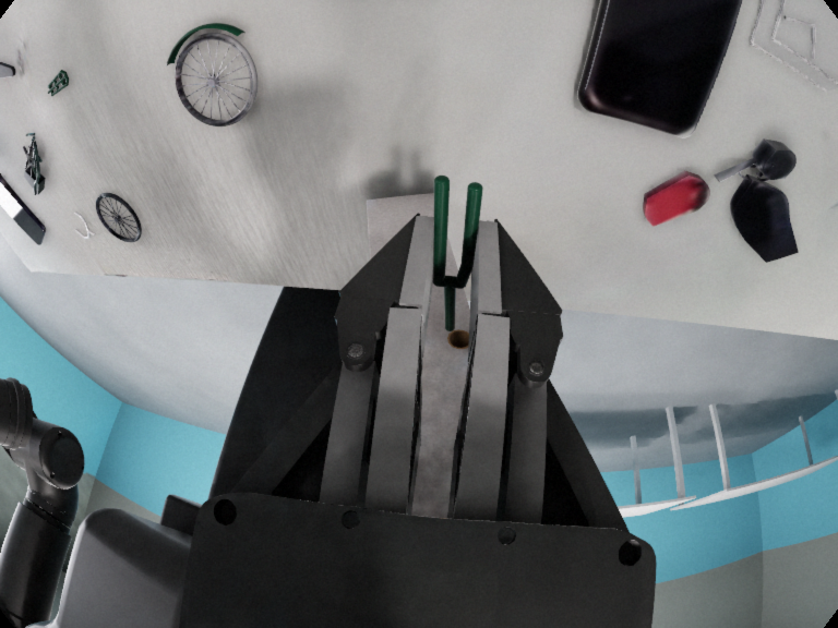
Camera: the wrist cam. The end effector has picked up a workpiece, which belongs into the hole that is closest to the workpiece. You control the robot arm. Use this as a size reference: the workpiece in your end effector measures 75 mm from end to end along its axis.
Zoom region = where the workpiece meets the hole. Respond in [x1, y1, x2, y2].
[390, 250, 500, 360]
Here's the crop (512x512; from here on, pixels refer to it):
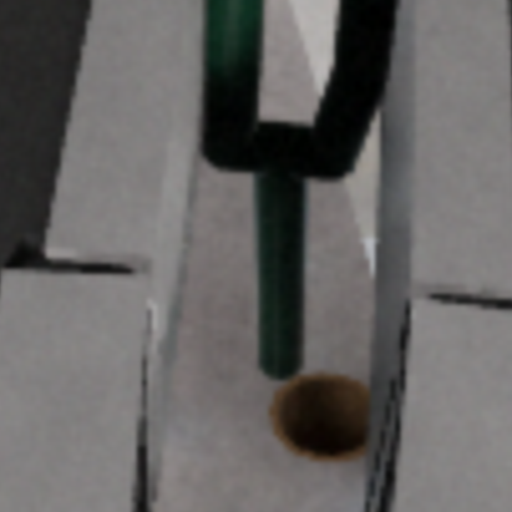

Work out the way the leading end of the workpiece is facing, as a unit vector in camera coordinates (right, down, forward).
[0.03, 0.61, 0.80]

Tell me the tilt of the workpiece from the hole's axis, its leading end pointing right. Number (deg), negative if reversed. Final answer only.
1

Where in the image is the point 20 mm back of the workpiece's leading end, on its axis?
(290, 232)

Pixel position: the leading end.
(280, 365)

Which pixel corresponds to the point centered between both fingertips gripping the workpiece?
(301, 7)

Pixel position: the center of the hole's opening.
(327, 416)

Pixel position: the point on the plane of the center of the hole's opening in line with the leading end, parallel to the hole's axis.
(277, 390)

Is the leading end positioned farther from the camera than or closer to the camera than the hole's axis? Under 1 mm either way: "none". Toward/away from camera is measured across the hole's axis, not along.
farther

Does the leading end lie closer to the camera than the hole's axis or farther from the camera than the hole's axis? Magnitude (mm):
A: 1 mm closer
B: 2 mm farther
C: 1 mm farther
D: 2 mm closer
B

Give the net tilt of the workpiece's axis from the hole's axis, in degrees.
1
